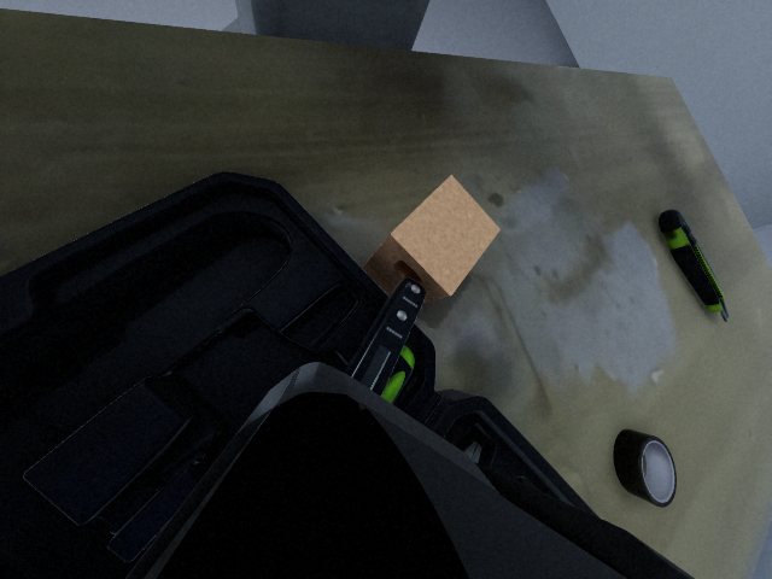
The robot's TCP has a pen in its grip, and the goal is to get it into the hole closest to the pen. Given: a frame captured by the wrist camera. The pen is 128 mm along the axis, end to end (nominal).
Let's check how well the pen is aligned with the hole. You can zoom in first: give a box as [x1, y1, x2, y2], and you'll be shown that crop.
[300, 220, 470, 390]
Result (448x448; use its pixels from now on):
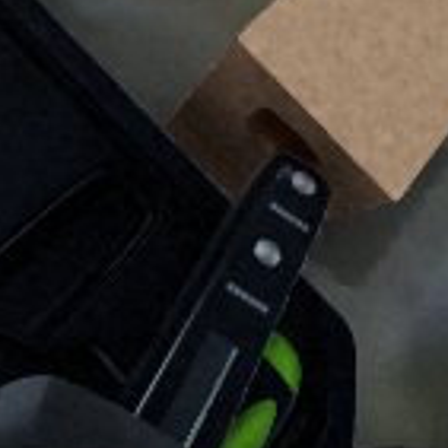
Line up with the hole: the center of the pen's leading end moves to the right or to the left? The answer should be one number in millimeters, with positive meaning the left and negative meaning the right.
5.4
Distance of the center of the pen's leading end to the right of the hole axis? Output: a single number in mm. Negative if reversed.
5.4
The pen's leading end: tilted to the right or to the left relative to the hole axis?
Left
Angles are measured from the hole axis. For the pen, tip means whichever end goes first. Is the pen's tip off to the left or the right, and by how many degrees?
The left, 12°
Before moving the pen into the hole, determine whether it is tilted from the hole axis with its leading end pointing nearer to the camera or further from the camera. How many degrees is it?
Nearer, 2°
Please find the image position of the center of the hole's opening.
[284, 144]
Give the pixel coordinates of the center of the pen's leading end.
[301, 166]
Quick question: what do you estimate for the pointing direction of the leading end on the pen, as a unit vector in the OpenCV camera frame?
[0.47, -0.81, 0.35]
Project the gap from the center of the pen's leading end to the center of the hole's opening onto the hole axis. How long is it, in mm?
3.1 mm
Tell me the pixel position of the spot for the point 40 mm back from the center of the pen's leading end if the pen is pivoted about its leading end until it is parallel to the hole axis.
[162, 330]
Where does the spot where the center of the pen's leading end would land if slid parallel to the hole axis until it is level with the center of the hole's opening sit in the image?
[310, 156]
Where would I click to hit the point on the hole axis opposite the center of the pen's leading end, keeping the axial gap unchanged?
[275, 154]
